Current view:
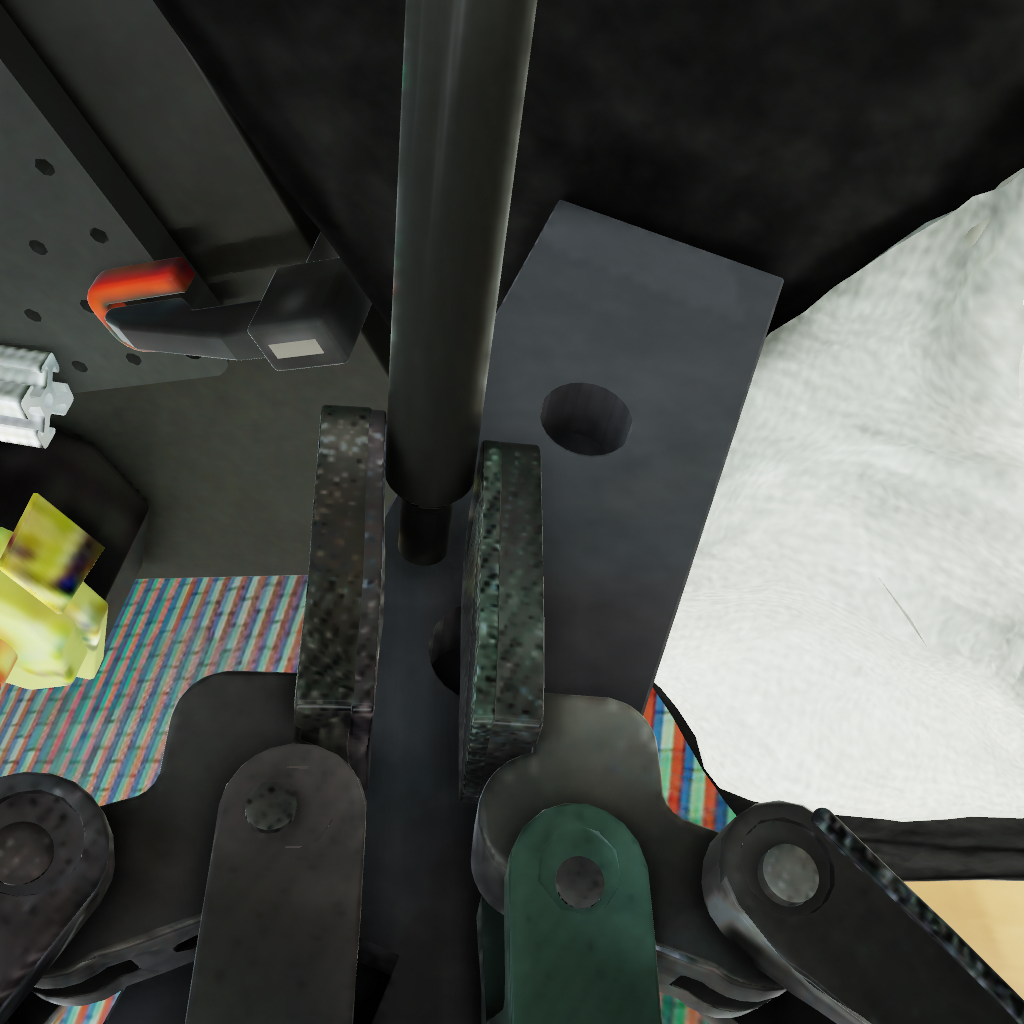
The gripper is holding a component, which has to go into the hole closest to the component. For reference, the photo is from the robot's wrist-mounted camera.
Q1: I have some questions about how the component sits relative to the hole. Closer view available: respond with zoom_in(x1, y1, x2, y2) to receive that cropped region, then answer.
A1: zoom_in(120, 220, 680, 780)
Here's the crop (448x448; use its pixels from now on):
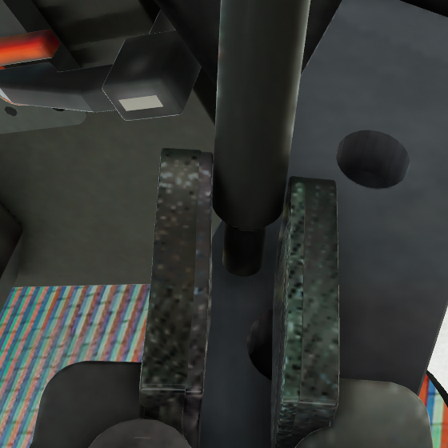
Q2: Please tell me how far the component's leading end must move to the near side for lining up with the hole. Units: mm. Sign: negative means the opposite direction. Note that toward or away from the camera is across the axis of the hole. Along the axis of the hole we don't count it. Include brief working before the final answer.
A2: Leading end at [242, 261], hole at [291, 344]
Gap along the axis ≈ 14.1 mm
Pushed straight in, it lands at [237, 306]
Its miss has a component of 28.6 px to the far side
Scale that way ≈ 5.41 px/mm
Offset = 28.6 / 5.41 = 5.3 mm
Final answer: +5.3
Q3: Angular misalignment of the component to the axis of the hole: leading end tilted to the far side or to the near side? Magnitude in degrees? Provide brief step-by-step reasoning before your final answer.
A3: Leading end at [242, 261]
30 mm back along its center line: [256, 106]
If it were straight, that would be at [257, 132]
The difference has a component of 28.3 px to the far side
At about 6.05 px/mm, that's 28.3 / 6.05 = 4.7 mm
Its tail end leans asin(4.7 / 30) = 9° that way, so its leading end points to the near side
Final answer: Near side, 9°
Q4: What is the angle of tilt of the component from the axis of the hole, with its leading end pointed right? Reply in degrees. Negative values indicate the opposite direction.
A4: +1
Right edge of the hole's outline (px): [334, 351]
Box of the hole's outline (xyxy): [246, 305, 335, 385]
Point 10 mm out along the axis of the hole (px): [298, 315]
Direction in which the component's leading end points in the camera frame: [-0.12, 0.68, 0.72]
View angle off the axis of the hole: 27°
